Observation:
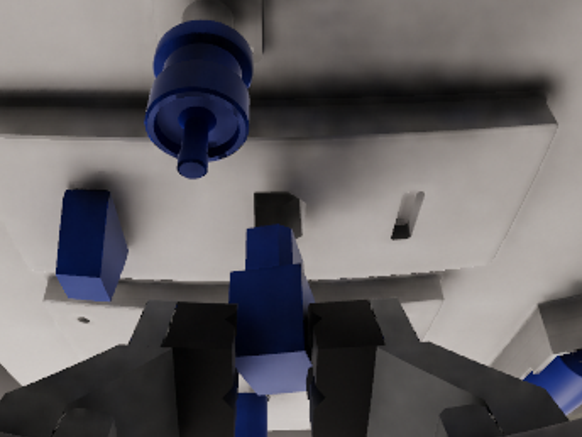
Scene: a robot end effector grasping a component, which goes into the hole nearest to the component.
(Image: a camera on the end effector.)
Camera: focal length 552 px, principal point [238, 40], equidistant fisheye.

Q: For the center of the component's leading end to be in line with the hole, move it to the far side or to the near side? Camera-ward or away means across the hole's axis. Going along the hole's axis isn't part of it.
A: Far side
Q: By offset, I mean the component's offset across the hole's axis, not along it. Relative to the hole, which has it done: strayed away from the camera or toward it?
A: toward
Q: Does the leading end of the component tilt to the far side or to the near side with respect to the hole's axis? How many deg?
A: Near side, 1.2°
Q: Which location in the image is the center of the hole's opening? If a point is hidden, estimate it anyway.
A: [277, 220]
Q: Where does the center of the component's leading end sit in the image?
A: [277, 248]
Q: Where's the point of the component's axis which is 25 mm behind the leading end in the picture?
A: [278, 369]
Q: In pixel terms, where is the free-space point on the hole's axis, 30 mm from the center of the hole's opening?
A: [281, 355]
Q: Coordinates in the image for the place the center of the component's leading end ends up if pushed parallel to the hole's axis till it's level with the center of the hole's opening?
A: [276, 216]
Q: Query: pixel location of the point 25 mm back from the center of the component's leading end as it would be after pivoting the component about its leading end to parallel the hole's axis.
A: [280, 368]
